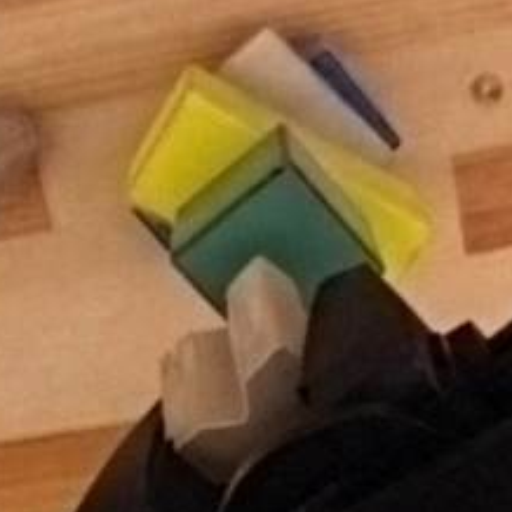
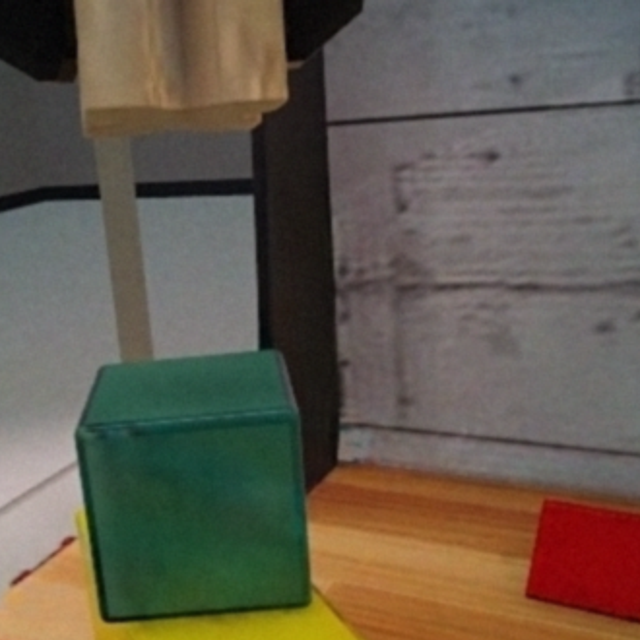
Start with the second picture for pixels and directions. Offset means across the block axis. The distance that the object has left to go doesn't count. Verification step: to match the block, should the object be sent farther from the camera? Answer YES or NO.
YES

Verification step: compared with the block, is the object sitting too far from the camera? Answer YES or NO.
NO

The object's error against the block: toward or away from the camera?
Toward

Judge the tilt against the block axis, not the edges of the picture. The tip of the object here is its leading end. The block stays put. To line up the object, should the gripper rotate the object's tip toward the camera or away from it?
Rotate the tip 10° away from the camera.

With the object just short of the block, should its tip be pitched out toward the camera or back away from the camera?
Back away from the camera

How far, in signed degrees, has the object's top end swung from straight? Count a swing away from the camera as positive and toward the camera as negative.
+10°

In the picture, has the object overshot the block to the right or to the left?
It has overshot to the right.

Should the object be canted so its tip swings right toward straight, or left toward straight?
Right

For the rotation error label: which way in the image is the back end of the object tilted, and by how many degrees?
Right, 2°

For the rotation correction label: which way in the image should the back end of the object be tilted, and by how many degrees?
Left, 2°
